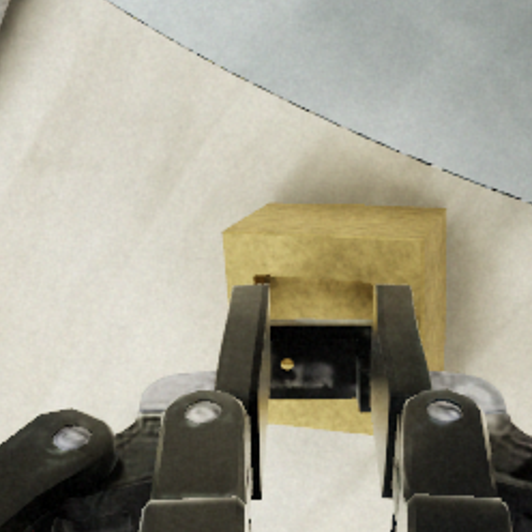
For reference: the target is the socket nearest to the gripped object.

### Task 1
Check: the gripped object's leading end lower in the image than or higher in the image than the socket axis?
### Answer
lower

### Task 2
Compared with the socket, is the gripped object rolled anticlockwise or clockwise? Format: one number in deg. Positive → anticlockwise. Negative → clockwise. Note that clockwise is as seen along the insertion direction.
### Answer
-2

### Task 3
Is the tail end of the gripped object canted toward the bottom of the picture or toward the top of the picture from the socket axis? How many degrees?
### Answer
3° up

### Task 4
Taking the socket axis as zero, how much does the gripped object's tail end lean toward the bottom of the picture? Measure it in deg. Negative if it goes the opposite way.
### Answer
-3

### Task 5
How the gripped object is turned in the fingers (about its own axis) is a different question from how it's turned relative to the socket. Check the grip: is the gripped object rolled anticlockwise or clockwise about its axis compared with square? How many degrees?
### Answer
2° anticlockwise
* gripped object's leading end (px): (319, 358)
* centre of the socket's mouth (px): (314, 323)
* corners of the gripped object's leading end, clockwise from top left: (260, 318), (377, 316), (375, 396), (263, 398)
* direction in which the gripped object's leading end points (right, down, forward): [-0.01, -0.40, 0.92]
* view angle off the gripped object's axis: 21°
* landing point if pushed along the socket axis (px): (336, 335)
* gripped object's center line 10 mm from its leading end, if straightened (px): (303, 378)
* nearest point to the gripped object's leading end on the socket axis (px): (295, 345)
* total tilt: 19°
